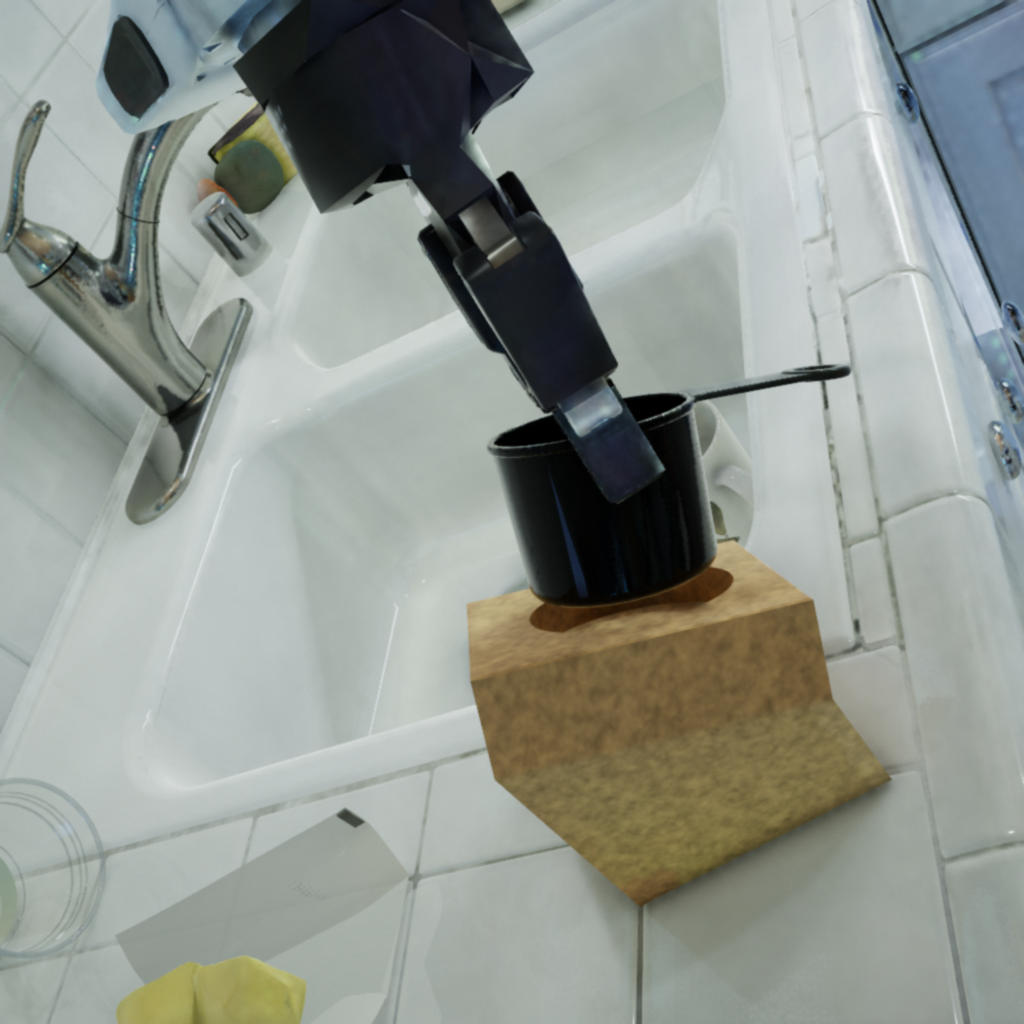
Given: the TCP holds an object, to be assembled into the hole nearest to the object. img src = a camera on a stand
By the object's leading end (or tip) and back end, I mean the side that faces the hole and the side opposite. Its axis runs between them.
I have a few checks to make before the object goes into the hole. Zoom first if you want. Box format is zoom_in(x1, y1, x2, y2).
zoom_in(450, 380, 810, 740)
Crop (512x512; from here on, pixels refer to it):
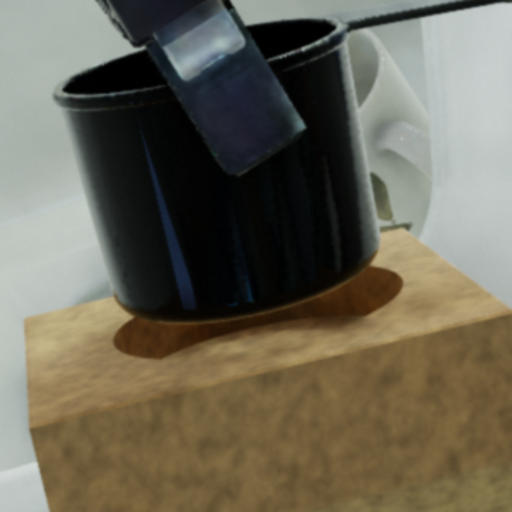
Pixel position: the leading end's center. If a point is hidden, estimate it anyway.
[249, 280]
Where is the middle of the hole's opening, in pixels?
[256, 309]
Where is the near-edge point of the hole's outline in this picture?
[265, 348]
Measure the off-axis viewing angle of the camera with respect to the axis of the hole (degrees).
75.7°
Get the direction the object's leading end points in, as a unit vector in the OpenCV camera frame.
[0.23, 0.95, 0.21]
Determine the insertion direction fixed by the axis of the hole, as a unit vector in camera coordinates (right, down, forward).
[0.23, 0.96, 0.16]
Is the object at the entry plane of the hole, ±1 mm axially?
No
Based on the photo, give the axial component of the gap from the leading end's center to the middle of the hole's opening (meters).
0.008 m
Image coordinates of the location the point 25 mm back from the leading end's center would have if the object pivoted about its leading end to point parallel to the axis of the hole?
[228, 188]
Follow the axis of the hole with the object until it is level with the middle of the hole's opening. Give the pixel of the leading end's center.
[255, 309]
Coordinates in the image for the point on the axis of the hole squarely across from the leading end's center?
[249, 280]
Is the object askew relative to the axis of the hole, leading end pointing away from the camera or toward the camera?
Away
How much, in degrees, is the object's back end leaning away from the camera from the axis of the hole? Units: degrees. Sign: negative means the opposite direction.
-2.9
